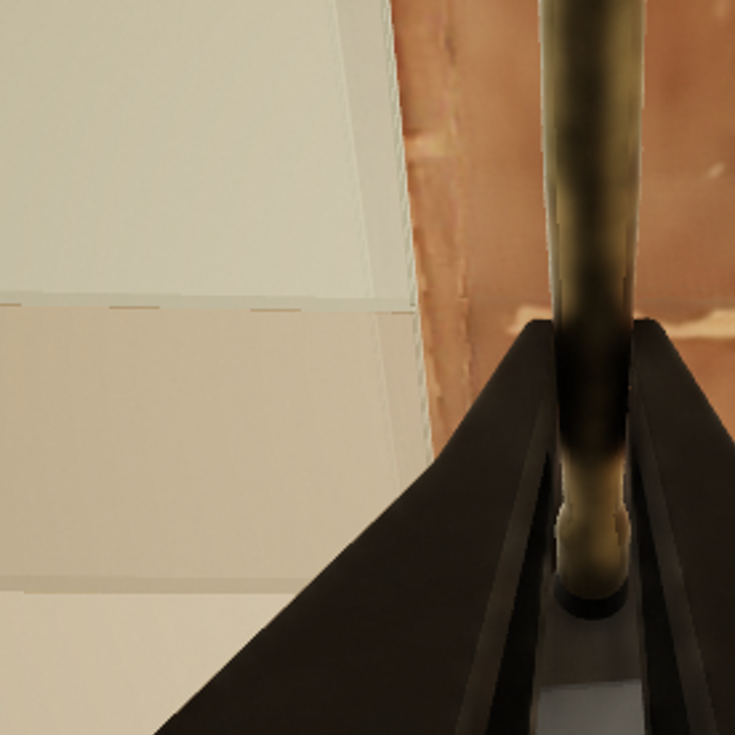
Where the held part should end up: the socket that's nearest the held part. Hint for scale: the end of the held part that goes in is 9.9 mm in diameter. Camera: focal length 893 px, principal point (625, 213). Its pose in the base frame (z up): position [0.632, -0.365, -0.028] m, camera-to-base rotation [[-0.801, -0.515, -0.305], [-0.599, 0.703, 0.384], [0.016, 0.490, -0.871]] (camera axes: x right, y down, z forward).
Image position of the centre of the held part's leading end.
(593, 570)
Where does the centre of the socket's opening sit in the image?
(590, 585)
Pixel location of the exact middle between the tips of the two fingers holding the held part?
(593, 355)
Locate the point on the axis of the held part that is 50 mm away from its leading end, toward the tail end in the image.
(592, 285)
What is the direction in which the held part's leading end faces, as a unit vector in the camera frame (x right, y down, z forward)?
[-0.02, 0.84, 0.54]
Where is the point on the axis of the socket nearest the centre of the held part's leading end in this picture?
(592, 572)
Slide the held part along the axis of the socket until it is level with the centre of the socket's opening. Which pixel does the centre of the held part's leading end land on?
(590, 583)
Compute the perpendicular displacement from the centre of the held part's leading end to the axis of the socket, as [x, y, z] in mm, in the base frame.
[0.0, 0.0, 0.4]
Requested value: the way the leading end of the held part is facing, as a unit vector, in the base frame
[-0.58, 0.81, -0.05]
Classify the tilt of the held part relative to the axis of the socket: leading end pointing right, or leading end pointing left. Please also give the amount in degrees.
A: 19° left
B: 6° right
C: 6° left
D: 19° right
B
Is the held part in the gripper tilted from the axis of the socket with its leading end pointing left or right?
right
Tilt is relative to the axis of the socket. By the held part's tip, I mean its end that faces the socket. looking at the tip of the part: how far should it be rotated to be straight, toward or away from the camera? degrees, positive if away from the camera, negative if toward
-4°
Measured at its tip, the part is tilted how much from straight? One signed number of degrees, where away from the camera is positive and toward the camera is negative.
+4°
